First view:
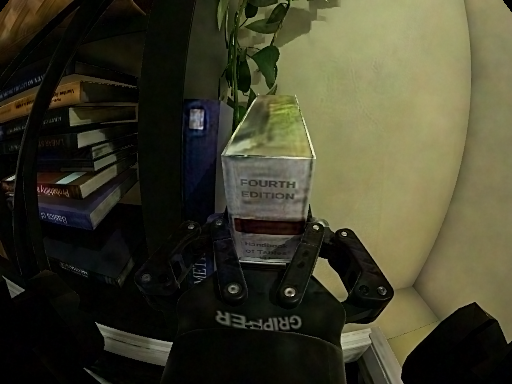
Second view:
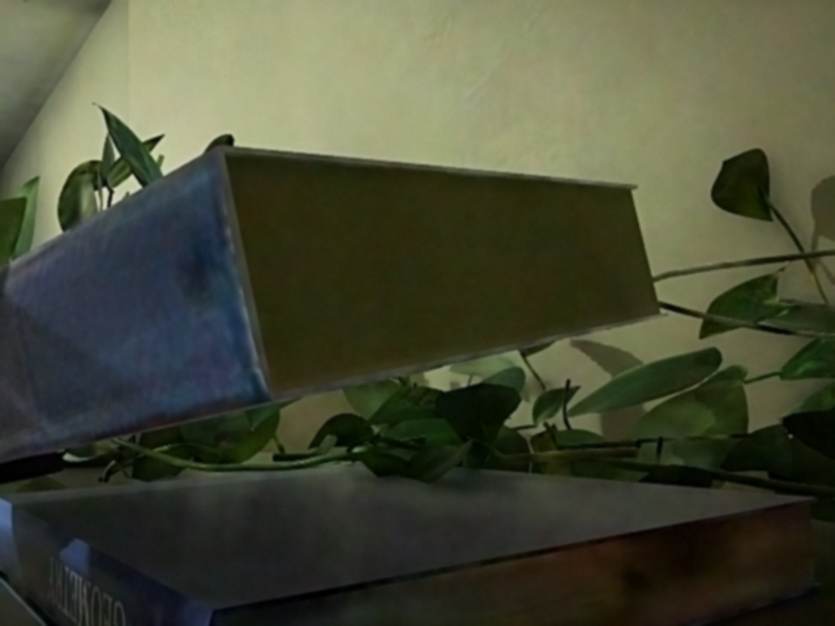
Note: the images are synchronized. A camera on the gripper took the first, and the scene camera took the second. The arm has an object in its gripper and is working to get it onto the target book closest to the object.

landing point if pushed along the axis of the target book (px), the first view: (221, 204)
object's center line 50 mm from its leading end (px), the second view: (244, 273)
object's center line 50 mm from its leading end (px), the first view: (292, 208)
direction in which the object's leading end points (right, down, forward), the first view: [-0.99, -0.05, 0.10]
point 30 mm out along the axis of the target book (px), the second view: (346, 416)

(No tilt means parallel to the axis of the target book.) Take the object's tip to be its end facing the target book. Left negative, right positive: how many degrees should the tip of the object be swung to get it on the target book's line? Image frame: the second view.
-11°

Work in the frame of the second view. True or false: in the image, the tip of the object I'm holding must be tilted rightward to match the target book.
False

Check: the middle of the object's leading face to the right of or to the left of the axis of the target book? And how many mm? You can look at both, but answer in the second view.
left, 27.5 mm
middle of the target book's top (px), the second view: (348, 496)
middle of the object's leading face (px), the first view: (251, 206)
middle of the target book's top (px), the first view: (223, 205)

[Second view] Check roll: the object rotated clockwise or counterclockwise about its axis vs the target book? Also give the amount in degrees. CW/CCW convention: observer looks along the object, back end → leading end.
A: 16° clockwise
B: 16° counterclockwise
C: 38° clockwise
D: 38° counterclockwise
B
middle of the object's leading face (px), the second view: (271, 403)

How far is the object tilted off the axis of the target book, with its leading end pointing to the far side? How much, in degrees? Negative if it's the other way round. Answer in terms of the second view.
0

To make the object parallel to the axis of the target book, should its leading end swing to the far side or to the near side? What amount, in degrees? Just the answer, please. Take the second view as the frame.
0°
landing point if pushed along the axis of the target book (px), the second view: (273, 500)
